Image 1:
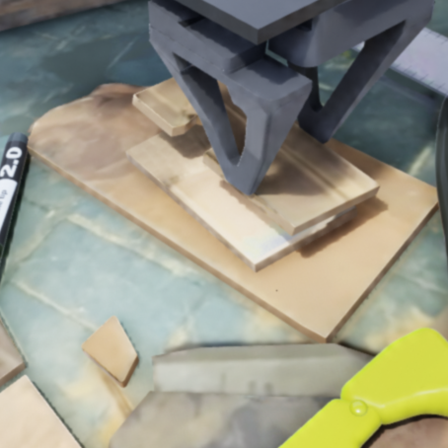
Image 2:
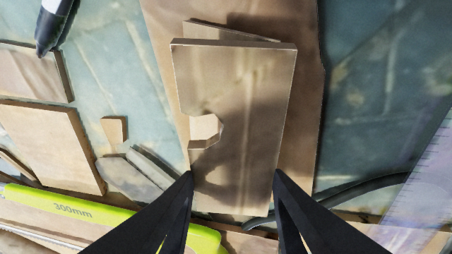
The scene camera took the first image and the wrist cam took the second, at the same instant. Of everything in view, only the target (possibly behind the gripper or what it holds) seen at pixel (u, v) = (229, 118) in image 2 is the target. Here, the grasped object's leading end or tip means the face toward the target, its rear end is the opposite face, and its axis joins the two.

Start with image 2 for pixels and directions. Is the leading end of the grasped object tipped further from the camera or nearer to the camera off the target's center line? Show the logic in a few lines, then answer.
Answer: Leading end at (232, 147)
10 mm back along its center line: (232, 160)
If it were straight, that would be at (229, 158)
The difference has a component of 0.4 px further from the camera
At about 1.55 px/mm, that's 0.4 / 1.55 = 0.3 mm
Its rear end leans asin(0.3 / 10) = 2° that way, so its leading end points nearer to the camera
Answer: nearer

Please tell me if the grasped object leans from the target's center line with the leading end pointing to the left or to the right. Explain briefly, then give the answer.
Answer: Leading end at (232, 147)
10 mm back along its center line: (232, 160)
If it were straight, that would be at (229, 158)
The difference has a component of 4.0 px to the right
At about 2.04 px/mm, that's 4.0 / 2.04 = 2.0 mm
Its rear end leans asin(2.0 / 10) = 12° that way, so its leading end points to the left
Answer: left

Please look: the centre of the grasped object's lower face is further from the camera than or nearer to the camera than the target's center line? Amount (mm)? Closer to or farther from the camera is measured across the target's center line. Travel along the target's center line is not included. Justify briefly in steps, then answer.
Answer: Image 2: leading end at (232, 147), target at (229, 118)
Image 1: leading end at (246, 146), target at (232, 176)
Let g be the gap along the axis, d the offset away from image 2's camera, and s the offset to the right in image 2
s ≈ 7.4 mm
In image 2 it looks 13.3 mm out along the axis: 0.51 g + 0.86 d - 0.05 s = 13.3
In image 1 it looks 12.7 mm out along the axis: 0.67 g - 0.7 d + 0.26 s = 12.7
Solving: g = 20.2 mm, d = 3.9 mm
Answer: further, 3.9 mm
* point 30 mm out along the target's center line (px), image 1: (226, 132)
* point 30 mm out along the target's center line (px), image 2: (217, 147)
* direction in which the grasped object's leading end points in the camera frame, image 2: [0.03, -0.58, 0.81]
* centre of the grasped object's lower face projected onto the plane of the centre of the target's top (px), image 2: (239, 127)
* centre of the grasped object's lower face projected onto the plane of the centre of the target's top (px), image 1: (250, 176)

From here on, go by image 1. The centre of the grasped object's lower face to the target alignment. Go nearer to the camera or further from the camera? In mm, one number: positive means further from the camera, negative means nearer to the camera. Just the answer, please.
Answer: 1.0
